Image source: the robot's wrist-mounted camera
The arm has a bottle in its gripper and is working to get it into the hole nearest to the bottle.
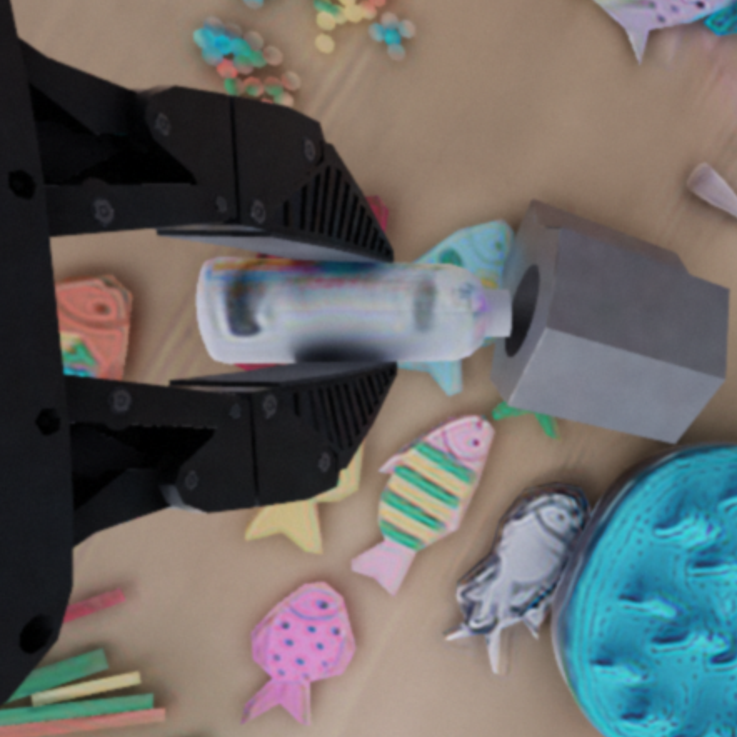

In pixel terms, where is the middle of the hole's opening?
[521, 310]
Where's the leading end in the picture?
[508, 313]
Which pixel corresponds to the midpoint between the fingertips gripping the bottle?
[352, 312]
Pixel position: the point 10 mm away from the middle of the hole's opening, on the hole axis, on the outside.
[492, 302]
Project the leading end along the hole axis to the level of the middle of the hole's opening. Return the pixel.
[518, 316]
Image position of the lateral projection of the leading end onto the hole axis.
[511, 307]
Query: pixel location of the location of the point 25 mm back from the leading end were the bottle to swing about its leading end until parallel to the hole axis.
[433, 291]
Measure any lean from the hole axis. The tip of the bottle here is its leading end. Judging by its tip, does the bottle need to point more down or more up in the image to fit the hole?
down
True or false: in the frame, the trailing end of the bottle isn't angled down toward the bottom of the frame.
False
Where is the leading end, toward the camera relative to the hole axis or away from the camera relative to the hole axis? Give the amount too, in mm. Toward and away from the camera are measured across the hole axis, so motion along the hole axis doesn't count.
Unclear from this view: probably between 1 mm away and 11 mm away. I'd look again from closer, or from another side.
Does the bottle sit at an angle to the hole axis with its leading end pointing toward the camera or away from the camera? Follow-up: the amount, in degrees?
5° toward
